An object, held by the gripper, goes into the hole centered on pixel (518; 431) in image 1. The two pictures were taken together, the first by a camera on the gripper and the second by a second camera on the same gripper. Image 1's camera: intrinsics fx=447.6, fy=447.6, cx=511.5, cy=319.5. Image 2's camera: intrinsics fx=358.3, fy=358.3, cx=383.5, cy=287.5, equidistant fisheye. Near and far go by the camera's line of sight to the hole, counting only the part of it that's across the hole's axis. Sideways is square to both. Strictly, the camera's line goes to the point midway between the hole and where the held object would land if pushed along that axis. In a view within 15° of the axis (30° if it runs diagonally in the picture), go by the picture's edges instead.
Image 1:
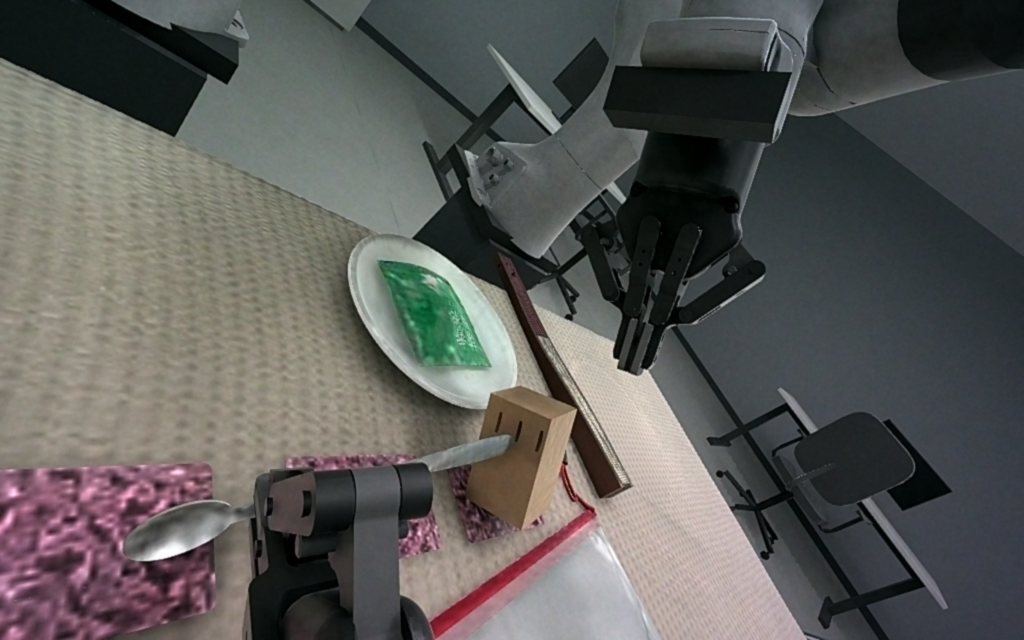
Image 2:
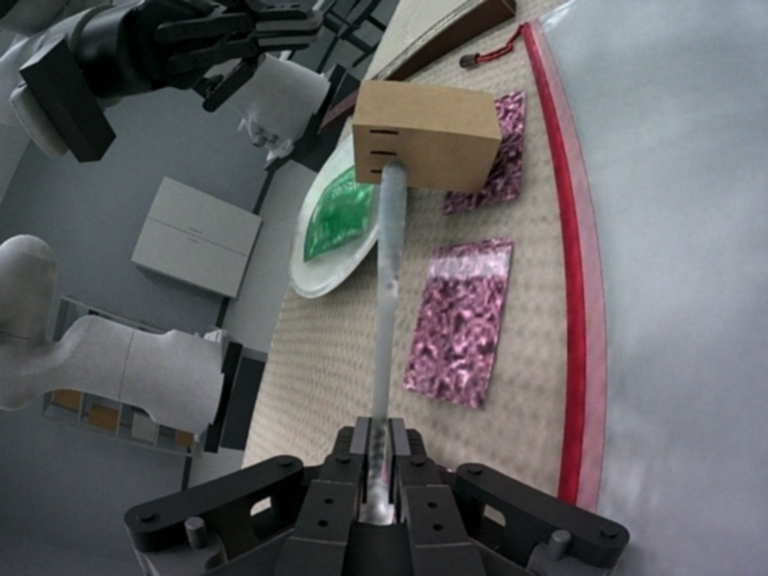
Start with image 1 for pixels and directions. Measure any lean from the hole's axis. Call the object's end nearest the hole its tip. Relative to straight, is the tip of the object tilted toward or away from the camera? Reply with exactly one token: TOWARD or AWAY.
TOWARD
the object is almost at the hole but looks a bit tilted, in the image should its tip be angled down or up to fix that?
its tip should be angled up.
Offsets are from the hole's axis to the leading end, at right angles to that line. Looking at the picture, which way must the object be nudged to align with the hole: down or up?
Up
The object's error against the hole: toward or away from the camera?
Away
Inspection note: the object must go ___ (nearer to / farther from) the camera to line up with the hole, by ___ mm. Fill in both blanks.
Nearer to, 5 mm
